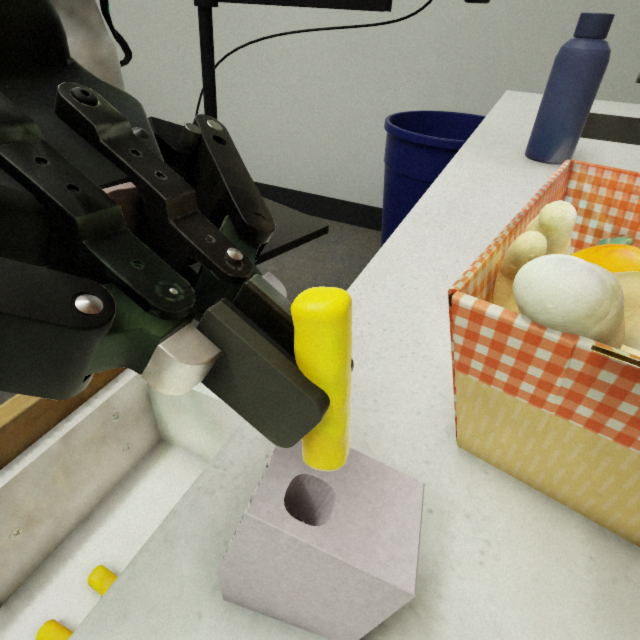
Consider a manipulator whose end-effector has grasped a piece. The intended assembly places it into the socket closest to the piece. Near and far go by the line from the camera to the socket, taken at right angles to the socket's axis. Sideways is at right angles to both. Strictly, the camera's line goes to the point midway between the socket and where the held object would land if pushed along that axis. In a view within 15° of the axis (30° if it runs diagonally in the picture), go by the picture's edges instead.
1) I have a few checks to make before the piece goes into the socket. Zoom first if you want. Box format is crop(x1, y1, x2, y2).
crop(180, 300, 510, 630)
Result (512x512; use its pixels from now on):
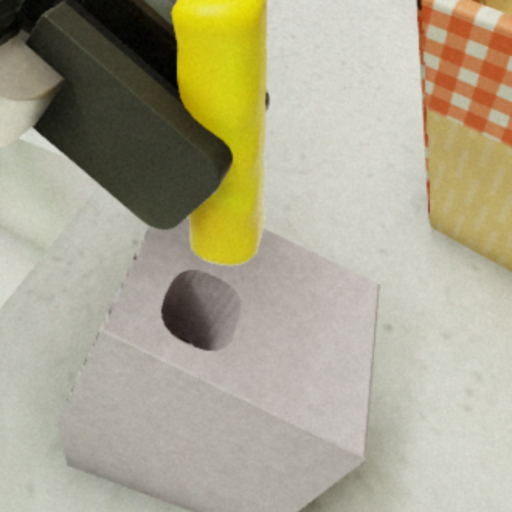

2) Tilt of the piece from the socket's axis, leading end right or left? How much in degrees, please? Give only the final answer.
right, 22.0°

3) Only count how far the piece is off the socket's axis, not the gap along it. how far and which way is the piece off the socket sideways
2.6 mm left

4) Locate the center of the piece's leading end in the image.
(228, 244)

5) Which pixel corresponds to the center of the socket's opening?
(202, 309)

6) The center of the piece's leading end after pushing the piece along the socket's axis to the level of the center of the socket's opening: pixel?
(190, 304)

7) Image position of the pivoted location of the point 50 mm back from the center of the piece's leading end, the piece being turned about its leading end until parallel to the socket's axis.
(350, 48)
